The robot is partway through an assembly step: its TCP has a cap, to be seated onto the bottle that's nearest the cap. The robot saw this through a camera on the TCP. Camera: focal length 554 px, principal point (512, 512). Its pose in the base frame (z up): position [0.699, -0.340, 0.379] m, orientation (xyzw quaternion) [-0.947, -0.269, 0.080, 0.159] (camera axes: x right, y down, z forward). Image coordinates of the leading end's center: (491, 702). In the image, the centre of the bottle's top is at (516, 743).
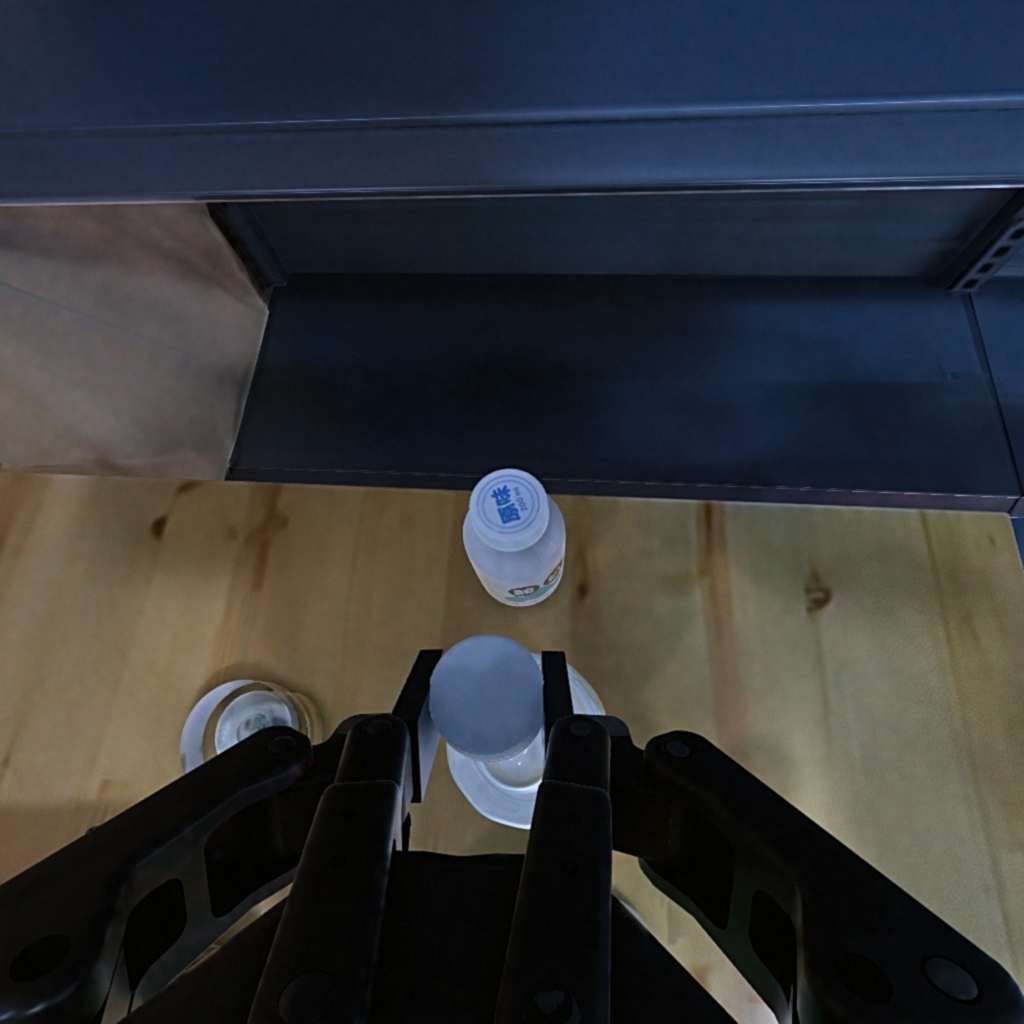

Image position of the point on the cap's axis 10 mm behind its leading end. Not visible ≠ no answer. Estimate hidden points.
(487, 694)

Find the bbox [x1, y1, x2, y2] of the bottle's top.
[474, 699, 558, 790]

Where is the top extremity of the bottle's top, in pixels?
(516, 699)

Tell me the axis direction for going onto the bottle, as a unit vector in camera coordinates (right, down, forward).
[0.07, 0.34, 0.94]

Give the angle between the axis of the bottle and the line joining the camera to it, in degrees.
4

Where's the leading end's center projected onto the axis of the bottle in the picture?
(512, 747)

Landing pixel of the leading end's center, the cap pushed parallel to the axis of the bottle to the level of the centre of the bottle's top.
(497, 703)

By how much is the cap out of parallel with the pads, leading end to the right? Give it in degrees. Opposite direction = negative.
2

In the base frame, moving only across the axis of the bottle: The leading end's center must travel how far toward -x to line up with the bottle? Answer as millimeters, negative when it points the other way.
-11.0

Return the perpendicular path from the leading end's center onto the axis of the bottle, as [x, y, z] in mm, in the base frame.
[11.0, -6.4, 0.0]

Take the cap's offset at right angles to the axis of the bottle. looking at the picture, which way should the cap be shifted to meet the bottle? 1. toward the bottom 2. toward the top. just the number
1

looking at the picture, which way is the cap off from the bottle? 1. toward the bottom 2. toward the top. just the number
2

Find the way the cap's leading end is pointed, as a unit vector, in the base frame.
[0.08, -0.14, -0.99]

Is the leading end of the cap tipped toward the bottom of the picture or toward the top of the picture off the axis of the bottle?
Down

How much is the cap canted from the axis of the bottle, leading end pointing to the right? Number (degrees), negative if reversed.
0

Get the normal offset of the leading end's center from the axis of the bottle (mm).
12.7
